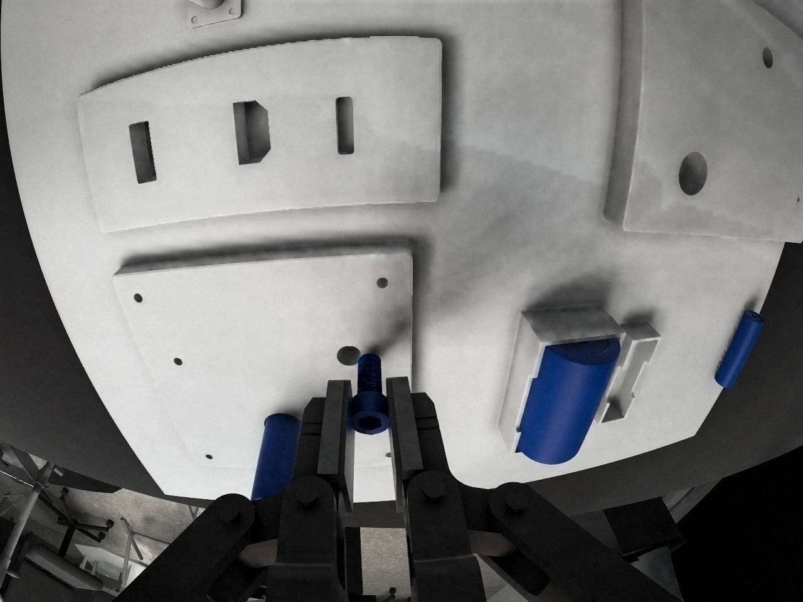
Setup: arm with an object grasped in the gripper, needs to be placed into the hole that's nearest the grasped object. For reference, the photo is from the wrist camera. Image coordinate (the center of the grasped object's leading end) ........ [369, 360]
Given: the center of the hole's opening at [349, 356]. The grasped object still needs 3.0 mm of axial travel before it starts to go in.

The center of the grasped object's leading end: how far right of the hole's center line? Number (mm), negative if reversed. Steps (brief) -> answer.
Leading end at [369, 360], hole at [349, 356]
Gap along the axis ≈ 3.0 mm
Pushed straight in, it lands at [369, 355]
Its miss has a component of 20.0 px right
Scale that way ≈ 2.74 px/mm
Offset = 20.0 / 2.74 = 7.3 mm
Final answer: 7.3
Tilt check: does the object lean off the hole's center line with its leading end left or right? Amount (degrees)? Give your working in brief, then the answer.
Leading end at [369, 360]
20 mm back along its center line: [369, 403]
If it were straight, that would be at [371, 399]
The difference has a component of 1.5 px left
At about 3.13 px/mm, that's 1.5 / 3.13 = 0.5 mm
Its rear end leans asin(0.5 / 20) = 1° that way, so its leading end points right
Final answer: right, 1°
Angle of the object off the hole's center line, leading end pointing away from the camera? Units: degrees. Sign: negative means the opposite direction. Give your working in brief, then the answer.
Leading end at [369, 360]
20 mm back along its center line: [369, 403]
If it were straight, that would be at [371, 399]
The difference has a component of 3.8 px away from the camera
At about 2.19 px/mm, that's 3.8 / 2.19 = 1.7 mm
Its rear end leans asin(1.7 / 20) = 5° that way, so its leading end points toward the camera
Final answer: -5
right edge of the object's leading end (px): [381, 360]
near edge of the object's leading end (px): [369, 352]
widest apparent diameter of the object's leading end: 23 px
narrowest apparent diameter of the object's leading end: 16 px
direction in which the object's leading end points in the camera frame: [-0.07, -0.57, 0.82]
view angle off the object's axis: 44°
